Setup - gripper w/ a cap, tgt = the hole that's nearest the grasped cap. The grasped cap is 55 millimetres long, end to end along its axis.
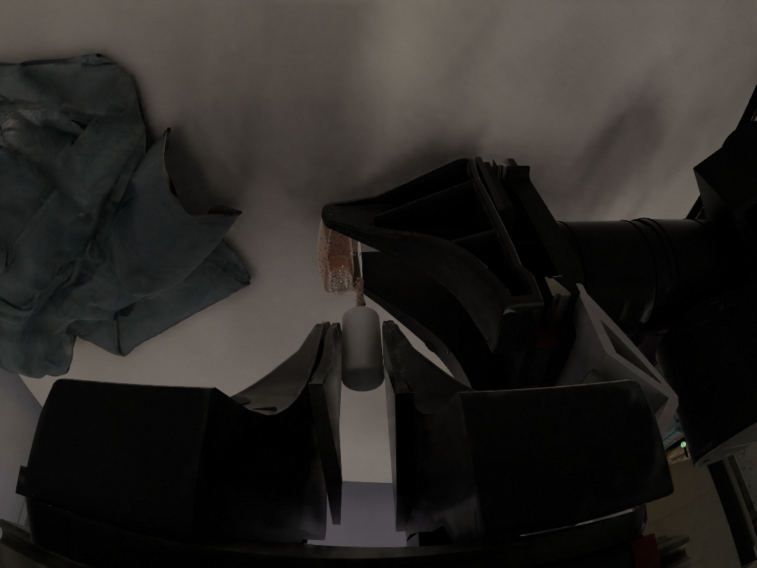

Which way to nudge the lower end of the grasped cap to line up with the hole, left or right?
left
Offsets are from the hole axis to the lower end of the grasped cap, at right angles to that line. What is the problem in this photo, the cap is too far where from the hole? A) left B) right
B
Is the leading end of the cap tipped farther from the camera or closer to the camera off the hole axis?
farther
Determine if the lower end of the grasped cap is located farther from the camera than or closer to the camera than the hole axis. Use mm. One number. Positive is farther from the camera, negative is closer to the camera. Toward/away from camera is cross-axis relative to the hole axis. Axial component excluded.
-8.2
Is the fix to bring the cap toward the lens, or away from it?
Away from the lens, 8.2 mm.
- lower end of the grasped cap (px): (359, 279)
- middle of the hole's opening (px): (339, 289)
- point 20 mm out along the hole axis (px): (338, 321)
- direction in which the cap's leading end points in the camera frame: [-0.06, -0.64, 0.76]
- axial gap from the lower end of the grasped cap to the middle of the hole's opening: 2.4 mm
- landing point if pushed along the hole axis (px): (359, 276)
